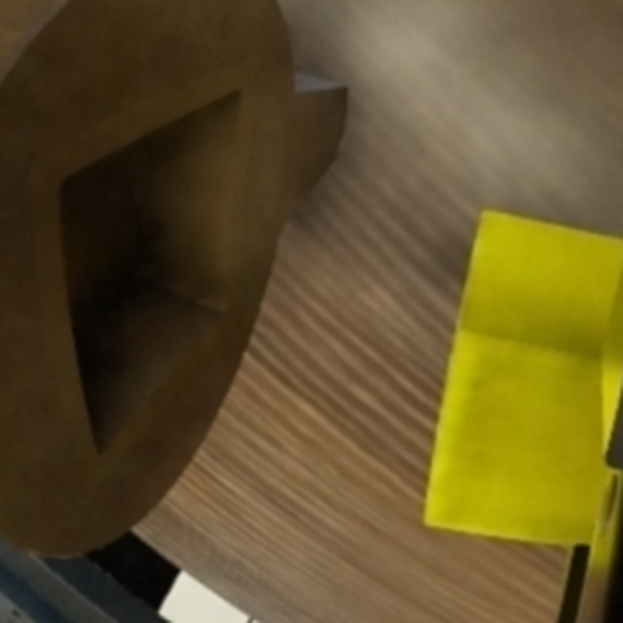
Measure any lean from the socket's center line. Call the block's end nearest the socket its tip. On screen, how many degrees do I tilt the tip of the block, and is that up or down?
5°, up
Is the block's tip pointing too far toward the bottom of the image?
Yes
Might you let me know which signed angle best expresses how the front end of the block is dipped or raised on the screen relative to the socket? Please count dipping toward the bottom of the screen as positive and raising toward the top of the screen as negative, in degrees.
+5°
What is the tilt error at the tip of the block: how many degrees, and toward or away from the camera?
5° toward the camera
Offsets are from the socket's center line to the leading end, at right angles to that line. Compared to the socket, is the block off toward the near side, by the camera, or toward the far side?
Toward the far side, 18.4 mm.
